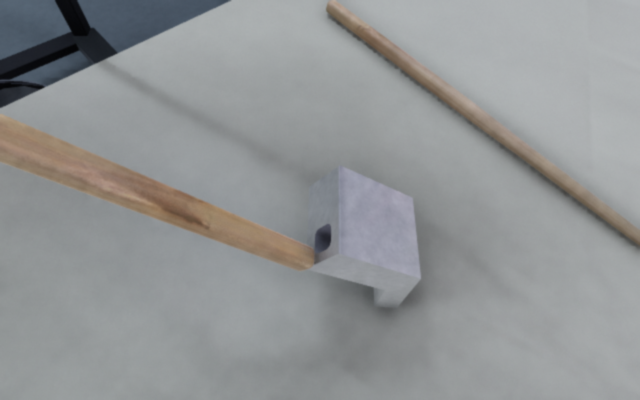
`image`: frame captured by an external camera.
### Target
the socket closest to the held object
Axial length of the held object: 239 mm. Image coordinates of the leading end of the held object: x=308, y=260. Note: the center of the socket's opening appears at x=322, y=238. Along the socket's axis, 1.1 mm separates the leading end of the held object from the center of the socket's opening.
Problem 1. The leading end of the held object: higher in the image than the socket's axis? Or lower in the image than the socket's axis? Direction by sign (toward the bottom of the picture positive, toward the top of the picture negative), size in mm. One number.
7.8
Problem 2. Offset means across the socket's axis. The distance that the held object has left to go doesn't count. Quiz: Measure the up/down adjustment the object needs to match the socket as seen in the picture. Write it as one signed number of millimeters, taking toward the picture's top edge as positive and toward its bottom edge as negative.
+7.8 mm
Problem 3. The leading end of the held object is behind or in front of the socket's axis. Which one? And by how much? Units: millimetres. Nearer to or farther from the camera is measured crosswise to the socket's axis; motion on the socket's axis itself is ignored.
2.8 mm behind
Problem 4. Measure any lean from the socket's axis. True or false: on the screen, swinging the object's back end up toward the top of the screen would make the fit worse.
True
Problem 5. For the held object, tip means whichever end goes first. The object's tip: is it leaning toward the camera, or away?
away
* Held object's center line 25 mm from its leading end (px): x=244, y=235
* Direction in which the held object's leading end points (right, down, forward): [0.70, 0.37, 0.61]
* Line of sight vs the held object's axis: 50.2°
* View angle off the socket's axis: 57.1°
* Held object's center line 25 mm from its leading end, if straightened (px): x=236, y=240
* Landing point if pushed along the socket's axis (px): x=311, y=261
